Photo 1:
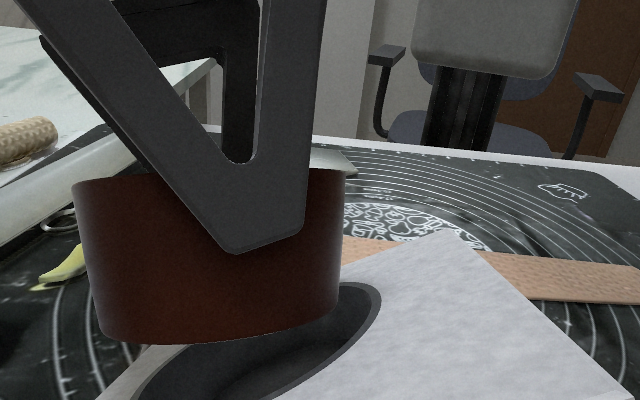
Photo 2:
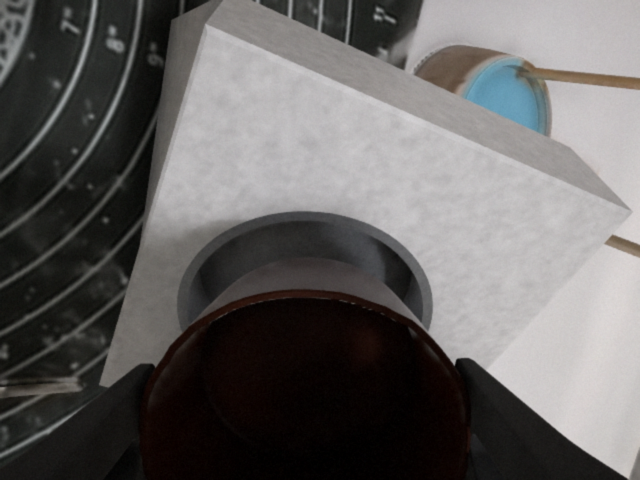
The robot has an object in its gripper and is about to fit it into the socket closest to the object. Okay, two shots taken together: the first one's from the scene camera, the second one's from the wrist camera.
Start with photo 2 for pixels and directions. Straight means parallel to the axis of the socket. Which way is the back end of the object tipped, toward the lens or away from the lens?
Toward the lens

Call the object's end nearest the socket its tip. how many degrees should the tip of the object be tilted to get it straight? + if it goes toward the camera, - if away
+19°

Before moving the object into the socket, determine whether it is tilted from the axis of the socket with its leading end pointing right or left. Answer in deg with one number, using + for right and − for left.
1

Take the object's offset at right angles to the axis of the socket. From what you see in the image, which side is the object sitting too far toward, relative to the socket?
The right

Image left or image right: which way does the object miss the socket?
Image right

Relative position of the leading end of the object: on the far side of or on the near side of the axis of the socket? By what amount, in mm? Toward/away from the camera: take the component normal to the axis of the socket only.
far side, 4.2 mm

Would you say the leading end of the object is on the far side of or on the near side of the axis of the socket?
far side
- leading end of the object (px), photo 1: [225, 311]
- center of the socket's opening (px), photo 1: [257, 341]
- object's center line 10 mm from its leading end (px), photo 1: [223, 270]
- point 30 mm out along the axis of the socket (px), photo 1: [211, 232]
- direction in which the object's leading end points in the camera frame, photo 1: [0.07, 1.00, -0.02]
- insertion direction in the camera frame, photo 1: [0.37, 0.92, 0.08]
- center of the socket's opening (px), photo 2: [305, 319]
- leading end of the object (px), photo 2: [308, 361]
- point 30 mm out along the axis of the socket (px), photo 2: [303, 417]
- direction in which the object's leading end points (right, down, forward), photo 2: [0.00, -0.27, 0.96]
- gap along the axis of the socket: 10.8 mm
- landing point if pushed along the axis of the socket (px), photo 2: [309, 330]
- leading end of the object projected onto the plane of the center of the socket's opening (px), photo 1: [242, 350]

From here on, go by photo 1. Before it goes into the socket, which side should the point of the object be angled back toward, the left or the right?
It should be angled back toward the right.

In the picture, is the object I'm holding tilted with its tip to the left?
Yes
